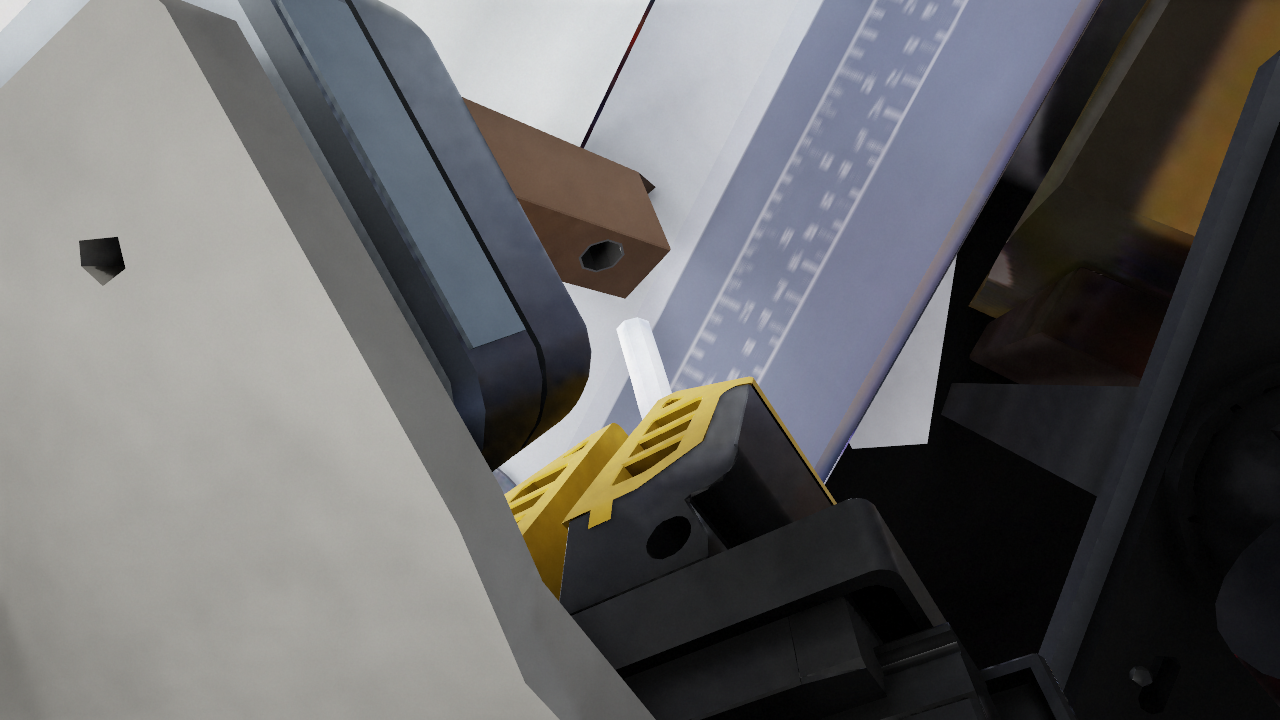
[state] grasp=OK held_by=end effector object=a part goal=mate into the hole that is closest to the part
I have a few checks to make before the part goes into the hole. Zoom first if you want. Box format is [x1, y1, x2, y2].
[530, 150, 810, 430]
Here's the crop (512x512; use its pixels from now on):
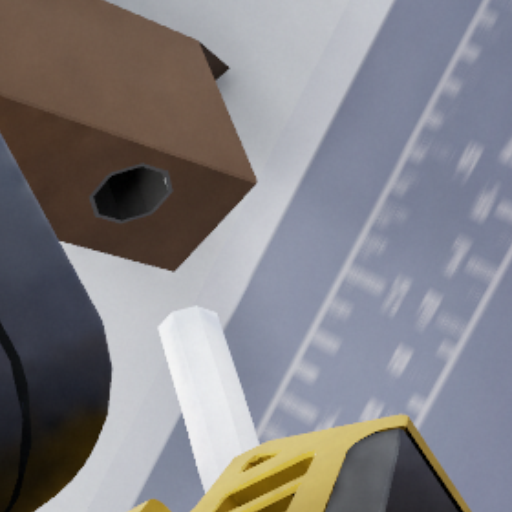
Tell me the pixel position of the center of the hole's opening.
[131, 194]
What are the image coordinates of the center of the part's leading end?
[189, 327]
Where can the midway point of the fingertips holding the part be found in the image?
[220, 502]
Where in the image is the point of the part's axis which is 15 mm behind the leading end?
[212, 417]
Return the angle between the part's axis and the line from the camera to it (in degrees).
50.8
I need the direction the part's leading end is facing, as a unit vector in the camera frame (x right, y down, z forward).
[-0.20, -0.78, 0.60]
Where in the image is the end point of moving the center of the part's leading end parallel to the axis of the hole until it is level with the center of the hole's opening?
[132, 168]
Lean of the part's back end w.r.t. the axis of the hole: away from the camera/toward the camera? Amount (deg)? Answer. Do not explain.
5.3° toward
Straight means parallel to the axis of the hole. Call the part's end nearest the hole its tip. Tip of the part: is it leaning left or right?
Right.
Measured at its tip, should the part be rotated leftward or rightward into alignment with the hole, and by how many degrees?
Leftward, 3.8°
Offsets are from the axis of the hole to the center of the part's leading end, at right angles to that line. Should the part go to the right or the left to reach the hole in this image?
The left
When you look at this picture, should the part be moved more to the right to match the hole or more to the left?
left
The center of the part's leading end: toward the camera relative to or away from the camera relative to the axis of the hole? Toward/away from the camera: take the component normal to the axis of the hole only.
Toward
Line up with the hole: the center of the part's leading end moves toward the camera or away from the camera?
Away
